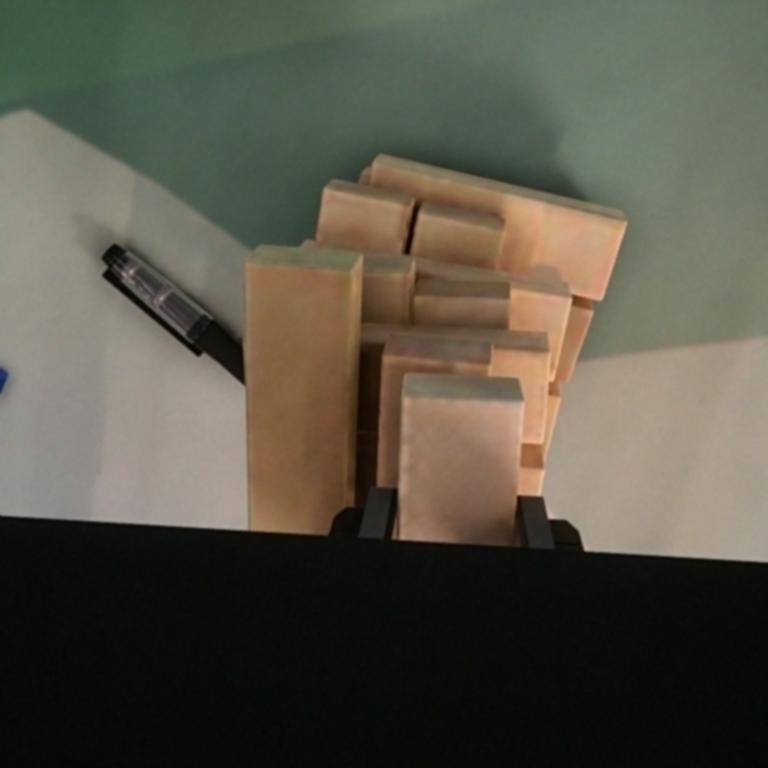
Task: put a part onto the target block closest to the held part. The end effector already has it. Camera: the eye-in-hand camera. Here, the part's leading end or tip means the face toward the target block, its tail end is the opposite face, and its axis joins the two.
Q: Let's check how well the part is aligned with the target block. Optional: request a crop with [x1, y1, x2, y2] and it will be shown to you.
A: [270, 230, 740, 700]
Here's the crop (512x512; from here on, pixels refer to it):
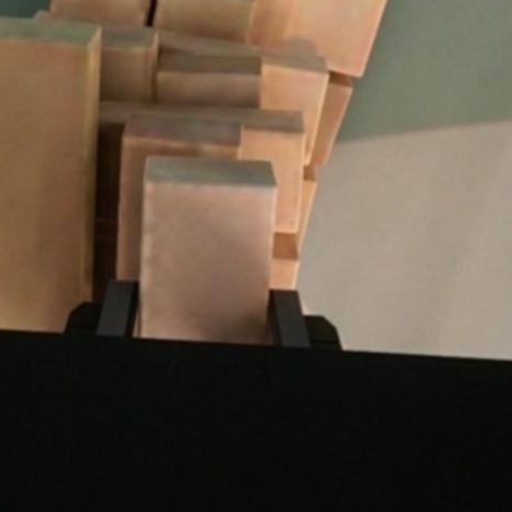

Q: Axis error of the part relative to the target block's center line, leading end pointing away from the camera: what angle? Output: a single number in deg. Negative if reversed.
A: 4.1

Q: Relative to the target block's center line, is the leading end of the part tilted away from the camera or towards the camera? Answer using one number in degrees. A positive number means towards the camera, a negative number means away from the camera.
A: -4.1

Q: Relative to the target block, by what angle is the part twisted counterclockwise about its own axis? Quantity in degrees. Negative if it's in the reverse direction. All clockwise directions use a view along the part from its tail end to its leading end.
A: 0.9

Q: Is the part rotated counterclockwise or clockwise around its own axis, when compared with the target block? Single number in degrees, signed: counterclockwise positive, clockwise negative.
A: 0.9

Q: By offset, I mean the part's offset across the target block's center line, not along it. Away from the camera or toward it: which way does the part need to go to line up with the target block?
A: away

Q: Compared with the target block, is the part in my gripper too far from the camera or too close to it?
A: It's too close to the camera.

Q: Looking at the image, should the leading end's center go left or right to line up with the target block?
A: left

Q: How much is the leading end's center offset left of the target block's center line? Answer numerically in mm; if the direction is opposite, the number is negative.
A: -6.9

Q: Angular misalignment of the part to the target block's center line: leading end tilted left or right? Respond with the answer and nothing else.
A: left

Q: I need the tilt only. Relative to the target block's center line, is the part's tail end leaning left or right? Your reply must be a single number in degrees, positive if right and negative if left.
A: 3.2

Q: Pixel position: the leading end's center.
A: (199, 326)

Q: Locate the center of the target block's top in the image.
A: (171, 299)

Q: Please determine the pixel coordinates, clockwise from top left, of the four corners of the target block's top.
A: (119, 134), (243, 144), (216, 444), (108, 432)

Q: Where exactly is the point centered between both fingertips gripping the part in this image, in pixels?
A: (200, 342)

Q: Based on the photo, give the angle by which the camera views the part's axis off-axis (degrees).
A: 28.3°

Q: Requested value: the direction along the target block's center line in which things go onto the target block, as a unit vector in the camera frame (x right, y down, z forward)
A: [0.13, -0.39, 0.91]

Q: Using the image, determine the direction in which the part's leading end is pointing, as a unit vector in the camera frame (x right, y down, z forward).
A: [0.07, -0.33, 0.94]

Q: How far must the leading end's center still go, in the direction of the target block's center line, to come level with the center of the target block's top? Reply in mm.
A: 10.3 mm

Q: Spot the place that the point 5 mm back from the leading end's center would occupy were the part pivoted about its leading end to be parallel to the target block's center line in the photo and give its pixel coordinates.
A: (198, 339)

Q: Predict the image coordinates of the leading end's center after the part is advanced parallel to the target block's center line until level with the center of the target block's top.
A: (202, 301)
